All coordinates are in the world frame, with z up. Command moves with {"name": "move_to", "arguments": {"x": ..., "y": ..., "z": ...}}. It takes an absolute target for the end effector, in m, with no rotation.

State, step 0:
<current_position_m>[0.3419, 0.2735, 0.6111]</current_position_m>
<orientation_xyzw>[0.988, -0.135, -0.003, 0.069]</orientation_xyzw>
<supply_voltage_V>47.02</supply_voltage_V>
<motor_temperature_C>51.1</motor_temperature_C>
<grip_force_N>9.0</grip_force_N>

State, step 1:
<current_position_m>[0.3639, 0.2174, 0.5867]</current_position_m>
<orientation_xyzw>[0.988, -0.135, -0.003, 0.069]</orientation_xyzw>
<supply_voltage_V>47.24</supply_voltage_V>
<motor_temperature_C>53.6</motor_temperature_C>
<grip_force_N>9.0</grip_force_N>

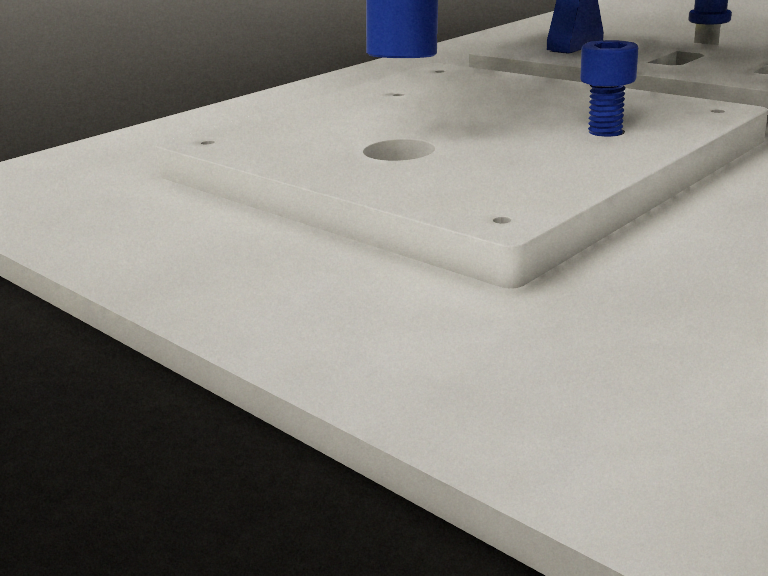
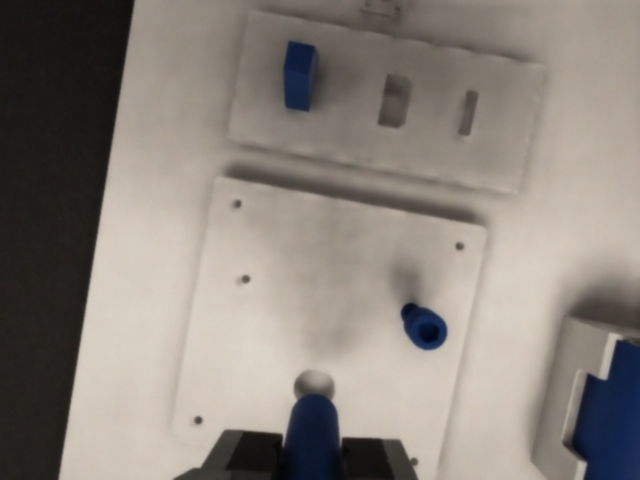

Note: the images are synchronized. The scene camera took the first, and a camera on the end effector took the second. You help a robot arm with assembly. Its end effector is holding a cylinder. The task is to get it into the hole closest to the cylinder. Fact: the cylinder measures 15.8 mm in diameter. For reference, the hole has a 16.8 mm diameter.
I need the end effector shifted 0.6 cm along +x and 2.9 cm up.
{"name": "move_to", "arguments": {"x": 0.3699, "y": 0.2174, "z": 0.6157}}
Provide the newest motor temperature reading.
53.6 C
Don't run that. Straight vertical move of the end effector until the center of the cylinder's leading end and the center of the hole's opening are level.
{"name": "move_to", "arguments": {"x": 0.3639, "y": 0.2174, "z": 0.5654}}
